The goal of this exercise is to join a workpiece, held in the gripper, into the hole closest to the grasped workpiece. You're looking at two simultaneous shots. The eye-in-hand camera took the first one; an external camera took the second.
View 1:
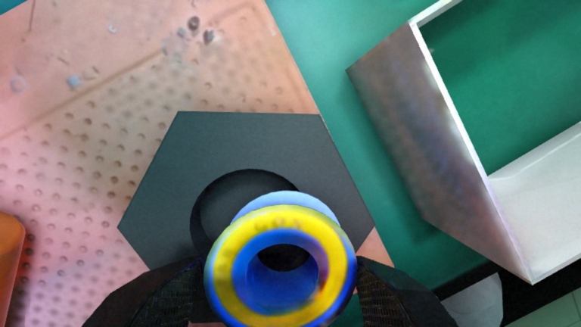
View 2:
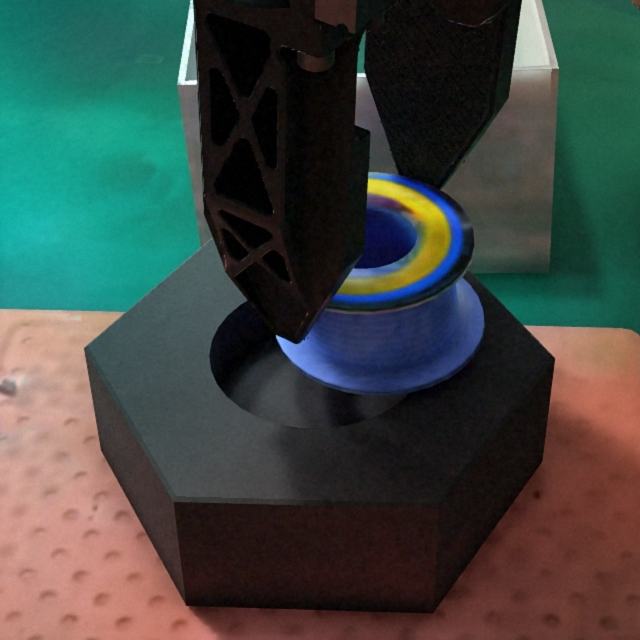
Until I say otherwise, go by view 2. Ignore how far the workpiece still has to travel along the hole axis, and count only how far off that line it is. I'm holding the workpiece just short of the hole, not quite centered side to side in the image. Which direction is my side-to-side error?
Rightward.

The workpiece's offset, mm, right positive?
12.5 mm

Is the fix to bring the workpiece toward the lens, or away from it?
Toward the lens, 6.6 mm.

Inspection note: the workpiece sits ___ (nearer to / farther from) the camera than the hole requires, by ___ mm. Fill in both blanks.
Farther from, 6.6 mm

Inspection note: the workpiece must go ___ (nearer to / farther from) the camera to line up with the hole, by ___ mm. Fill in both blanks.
Nearer to, 6.6 mm
